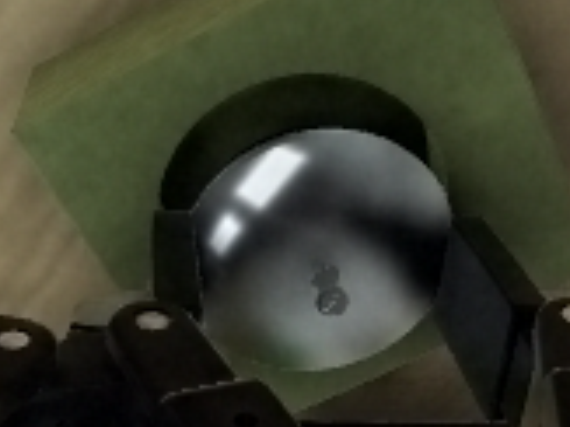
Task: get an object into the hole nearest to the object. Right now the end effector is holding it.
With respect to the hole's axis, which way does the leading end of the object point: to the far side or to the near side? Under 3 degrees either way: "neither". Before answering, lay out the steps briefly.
If it were straight, the object would be seen about 32° from end-on
It's seen about 31° from end-on
Its rear end leans 32 - 31 = 1° to the near side, so its leading end points to the far side
=> neither
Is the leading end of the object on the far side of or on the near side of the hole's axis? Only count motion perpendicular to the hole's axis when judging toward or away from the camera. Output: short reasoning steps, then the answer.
Leading end at [312, 237], hole at [305, 211]
Gap along the axis ≈ 2.0 mm
Pushed straight in, it lands at [311, 232]
Its miss has a component of 21.9 px to the far side
Scale that way ≈ 4.54 px/mm
Offset = 21.9 / 4.54 = 4.8 mm
=> far side
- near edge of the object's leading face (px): [283, 129]
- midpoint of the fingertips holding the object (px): [313, 254]
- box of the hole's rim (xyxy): [157, 73, 447, 330]
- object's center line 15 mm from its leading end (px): [325, 280]
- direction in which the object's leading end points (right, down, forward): [-0.02, -0.34, 0.94]
